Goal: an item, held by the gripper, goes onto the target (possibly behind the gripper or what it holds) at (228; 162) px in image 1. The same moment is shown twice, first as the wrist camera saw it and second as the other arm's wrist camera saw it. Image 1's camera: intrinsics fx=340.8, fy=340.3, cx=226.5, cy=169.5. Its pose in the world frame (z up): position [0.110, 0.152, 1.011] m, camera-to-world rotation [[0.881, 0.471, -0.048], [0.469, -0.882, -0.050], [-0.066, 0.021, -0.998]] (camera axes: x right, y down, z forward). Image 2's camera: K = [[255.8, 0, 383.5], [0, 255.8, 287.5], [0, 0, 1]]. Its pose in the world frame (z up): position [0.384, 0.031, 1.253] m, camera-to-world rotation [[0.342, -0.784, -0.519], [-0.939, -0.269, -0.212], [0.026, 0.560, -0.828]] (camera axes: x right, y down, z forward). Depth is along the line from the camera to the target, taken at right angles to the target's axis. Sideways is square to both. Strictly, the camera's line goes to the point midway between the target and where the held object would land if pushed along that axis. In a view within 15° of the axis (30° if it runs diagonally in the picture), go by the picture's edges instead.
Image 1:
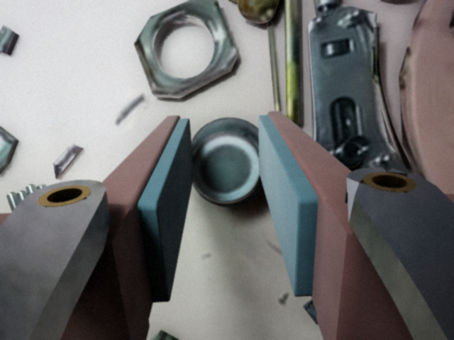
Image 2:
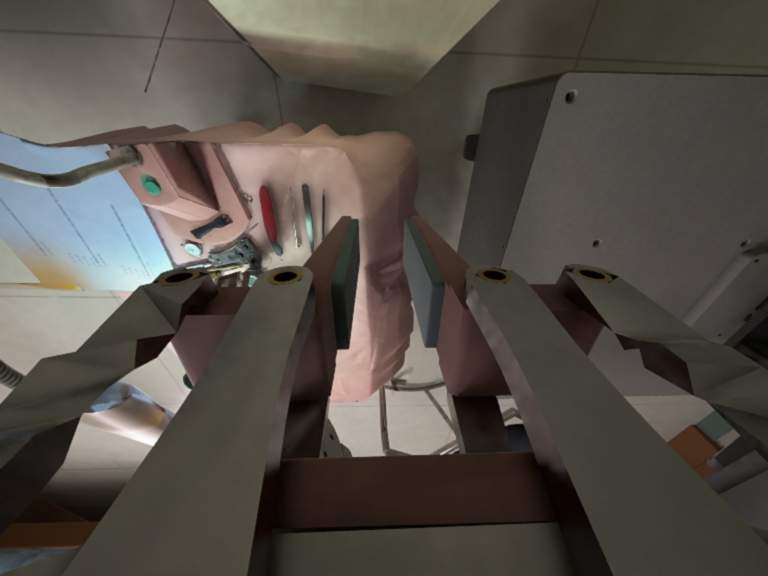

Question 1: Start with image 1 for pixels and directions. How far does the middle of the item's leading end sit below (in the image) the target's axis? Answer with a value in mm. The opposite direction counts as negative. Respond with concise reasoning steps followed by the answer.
Leading end at (226, 167), target at (228, 162)
Gap along the axis ≈ 10.1 mm
Pushed straight on, it lands at (228, 166)
Its miss has a component of 4.4 px toward the bottom of the picture
Scale that way ≈ 2.73 px/mm
Offset = 4.4 / 2.73 = 1.6 mm
Final answer: +1.6
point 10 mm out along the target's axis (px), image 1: (226, 162)
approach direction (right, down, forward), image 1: [0.07, -0.02, 1.00]
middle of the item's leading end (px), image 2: (252, 280)
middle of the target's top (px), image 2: (253, 277)
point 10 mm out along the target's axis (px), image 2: (251, 280)
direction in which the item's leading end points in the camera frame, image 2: [-0.13, -0.48, 0.87]
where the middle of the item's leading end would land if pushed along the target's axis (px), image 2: (254, 277)
